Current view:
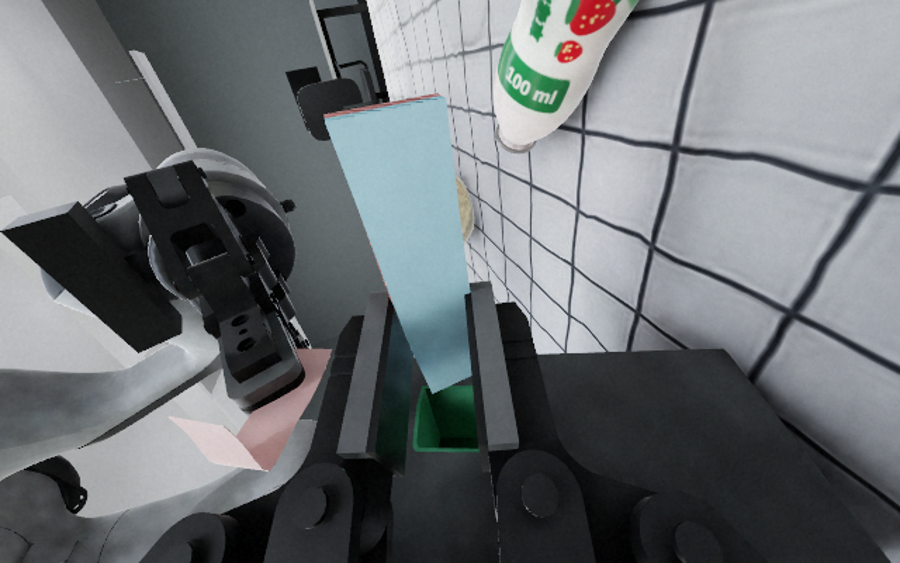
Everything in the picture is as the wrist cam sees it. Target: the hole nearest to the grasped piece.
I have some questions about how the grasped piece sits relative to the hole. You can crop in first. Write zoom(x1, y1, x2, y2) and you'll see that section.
zoom(240, 120, 590, 470)
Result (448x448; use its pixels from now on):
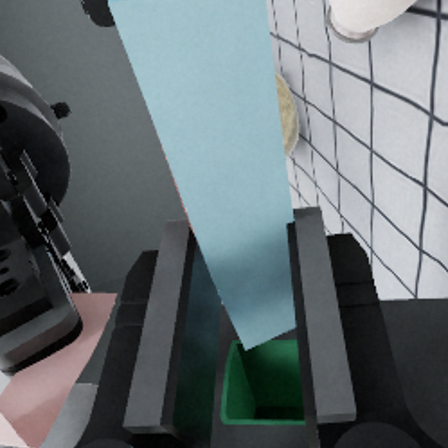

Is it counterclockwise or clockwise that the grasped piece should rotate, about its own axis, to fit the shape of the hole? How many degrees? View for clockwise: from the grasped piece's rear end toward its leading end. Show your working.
Across its leading end, its midline runs from [231, 324] to [296, 295]
Matched to the hole, that would run from [229, 310] to [300, 309]
So it's rolled about 26° counterclockwise
=> 26 degrees clockwise

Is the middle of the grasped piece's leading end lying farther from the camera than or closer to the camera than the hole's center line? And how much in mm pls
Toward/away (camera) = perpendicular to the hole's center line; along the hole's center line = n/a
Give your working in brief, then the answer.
Leading end at [264, 309], hole at [272, 378]
Gap along the axis ≈ 20.0 mm
Pushed straight in, it lands at [274, 353]
Its miss has a component of 23.3 px farther from the camera
Scale that way ≈ 3.37 px/mm
Offset = 23.3 / 3.37 = 6.9 mm
=> 6.9 mm farther

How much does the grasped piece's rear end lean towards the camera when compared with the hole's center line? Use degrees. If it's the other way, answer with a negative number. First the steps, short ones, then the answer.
If it were straight, the grasped piece would be seen about 38° from end-on
It's seen about 29° from end-on
Its rear end leans 38 - 29 = 9° closer to the camera, so its leading end points farther from the camera
=> 9

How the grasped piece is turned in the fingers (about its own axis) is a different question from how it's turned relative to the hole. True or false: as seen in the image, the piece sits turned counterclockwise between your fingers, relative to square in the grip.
True

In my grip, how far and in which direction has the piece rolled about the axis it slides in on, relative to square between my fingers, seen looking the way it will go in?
22° counterclockwise

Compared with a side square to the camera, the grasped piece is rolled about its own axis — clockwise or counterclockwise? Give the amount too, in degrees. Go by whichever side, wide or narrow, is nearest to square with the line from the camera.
11 degrees counterclockwise
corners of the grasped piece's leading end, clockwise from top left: [221, 299], [283, 272], [310, 320], [242, 352]
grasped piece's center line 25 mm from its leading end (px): [250, 250]
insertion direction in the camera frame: [0.13, 0.78, 0.61]
